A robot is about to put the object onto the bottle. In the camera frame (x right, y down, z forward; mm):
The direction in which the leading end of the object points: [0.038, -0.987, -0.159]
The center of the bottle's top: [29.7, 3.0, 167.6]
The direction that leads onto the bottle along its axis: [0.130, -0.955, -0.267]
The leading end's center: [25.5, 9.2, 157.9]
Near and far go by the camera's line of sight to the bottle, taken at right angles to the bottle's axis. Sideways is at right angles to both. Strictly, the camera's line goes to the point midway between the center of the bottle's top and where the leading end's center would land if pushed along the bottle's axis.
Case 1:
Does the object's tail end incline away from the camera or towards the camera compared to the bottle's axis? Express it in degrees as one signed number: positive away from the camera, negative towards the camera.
-5

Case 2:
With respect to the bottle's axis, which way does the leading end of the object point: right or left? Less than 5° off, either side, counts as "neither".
Left

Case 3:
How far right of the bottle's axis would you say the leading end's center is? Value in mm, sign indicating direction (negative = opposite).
-1.3

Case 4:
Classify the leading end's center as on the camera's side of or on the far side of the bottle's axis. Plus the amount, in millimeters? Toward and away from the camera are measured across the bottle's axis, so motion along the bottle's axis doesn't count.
11.6 mm to the camera's side
